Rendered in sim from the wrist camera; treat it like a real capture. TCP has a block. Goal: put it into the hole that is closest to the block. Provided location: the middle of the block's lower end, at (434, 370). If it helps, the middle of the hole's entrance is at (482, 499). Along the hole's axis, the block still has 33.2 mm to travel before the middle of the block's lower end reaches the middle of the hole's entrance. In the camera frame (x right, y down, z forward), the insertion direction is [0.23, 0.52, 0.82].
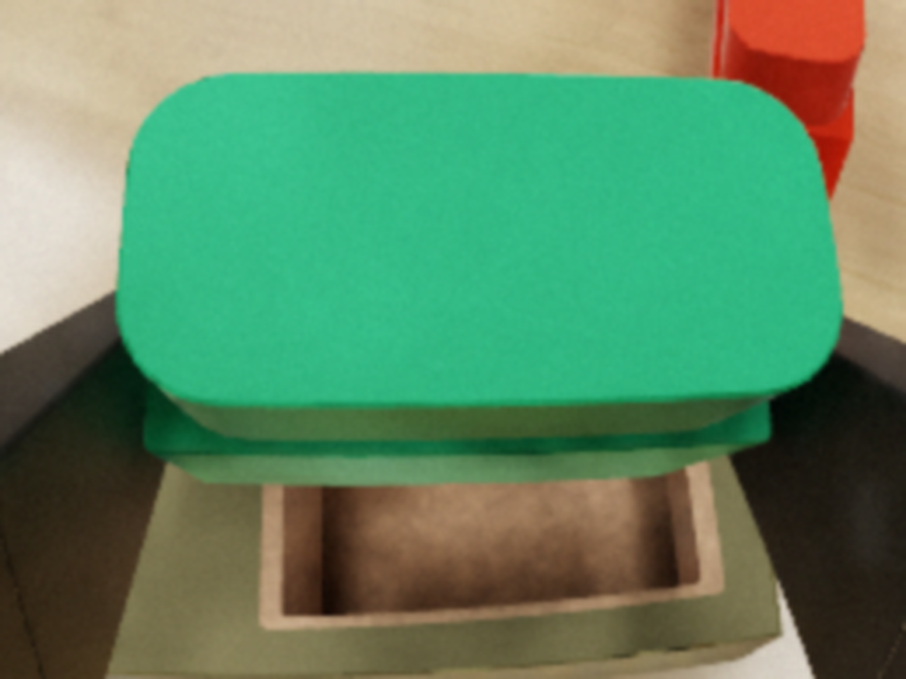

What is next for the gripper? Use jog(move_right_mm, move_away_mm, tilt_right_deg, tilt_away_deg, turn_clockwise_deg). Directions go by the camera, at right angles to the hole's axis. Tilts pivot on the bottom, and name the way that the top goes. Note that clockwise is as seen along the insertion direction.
jog(0.6, -10.3, -8, 15, -2)

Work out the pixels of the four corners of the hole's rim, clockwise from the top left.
(284, 414), (672, 374), (701, 583), (281, 617)

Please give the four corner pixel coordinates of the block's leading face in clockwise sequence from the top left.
(209, 261), (644, 260), (661, 476), (200, 483)

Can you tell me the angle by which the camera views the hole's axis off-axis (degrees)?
16

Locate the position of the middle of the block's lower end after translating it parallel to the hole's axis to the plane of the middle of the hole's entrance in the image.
(460, 445)
